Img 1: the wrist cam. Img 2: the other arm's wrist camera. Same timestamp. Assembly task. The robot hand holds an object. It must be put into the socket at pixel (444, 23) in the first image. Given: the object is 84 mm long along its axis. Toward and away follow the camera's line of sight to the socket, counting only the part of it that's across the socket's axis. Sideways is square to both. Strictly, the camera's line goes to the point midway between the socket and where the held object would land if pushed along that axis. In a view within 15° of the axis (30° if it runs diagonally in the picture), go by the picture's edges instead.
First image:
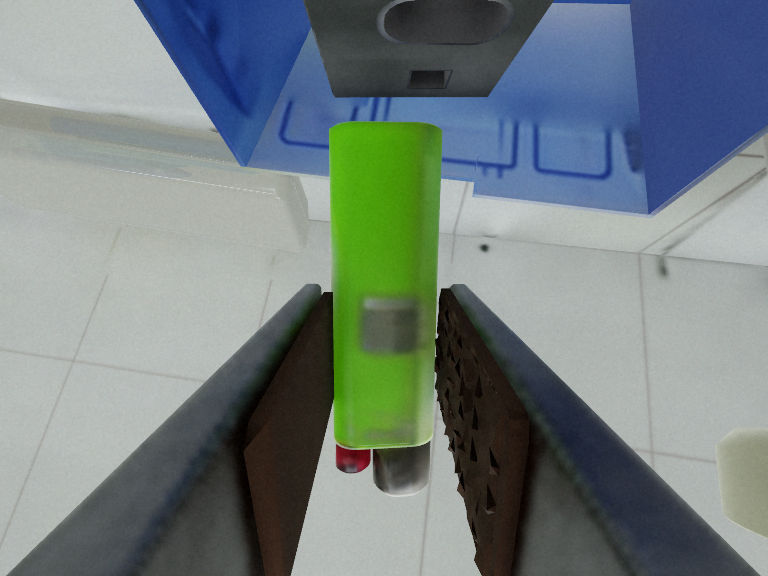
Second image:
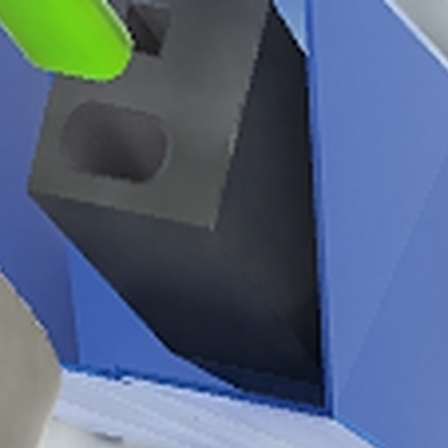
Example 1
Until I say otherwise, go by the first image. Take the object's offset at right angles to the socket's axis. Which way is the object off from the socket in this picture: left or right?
left
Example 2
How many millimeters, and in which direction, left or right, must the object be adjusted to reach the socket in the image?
12.7 mm, right
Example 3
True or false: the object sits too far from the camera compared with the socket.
False
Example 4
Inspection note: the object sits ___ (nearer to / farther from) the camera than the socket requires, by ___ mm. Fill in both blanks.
Nearer to, 1.3 mm
